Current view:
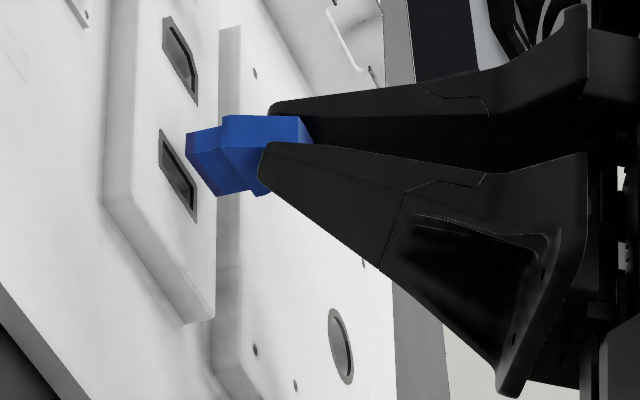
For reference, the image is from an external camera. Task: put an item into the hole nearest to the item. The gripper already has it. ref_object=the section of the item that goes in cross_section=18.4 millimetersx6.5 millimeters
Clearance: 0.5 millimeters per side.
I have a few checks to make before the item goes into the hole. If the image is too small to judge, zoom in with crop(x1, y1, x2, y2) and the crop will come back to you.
crop(120, 80, 260, 220)
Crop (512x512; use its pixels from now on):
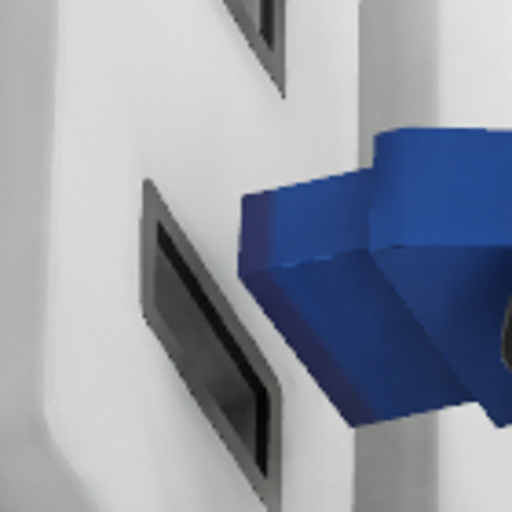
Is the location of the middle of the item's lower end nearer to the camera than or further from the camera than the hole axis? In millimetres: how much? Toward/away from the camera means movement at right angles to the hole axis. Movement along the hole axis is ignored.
4 mm further
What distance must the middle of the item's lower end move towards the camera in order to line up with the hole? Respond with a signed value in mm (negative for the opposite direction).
+4
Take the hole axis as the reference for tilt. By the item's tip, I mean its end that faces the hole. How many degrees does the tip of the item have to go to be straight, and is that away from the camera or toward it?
3°, toward the camera
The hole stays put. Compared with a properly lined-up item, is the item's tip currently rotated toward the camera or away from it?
The tip is rotated 3° away from the camera.
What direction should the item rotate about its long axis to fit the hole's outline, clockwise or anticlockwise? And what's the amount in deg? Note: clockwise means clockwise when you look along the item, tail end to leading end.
4 deg clockwise
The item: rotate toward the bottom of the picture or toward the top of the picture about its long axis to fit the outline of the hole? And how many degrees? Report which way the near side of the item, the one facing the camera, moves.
4 deg up
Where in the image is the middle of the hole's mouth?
[212, 350]
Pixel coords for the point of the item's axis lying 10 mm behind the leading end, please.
[439, 282]
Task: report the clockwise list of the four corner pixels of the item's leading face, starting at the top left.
[240, 194], [353, 348], [350, 430], [236, 276]
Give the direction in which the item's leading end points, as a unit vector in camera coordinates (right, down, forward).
[-0.93, 0.19, 0.30]
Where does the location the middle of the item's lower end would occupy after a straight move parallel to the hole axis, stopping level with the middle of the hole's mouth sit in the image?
[224, 330]
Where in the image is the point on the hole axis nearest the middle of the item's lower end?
[284, 333]
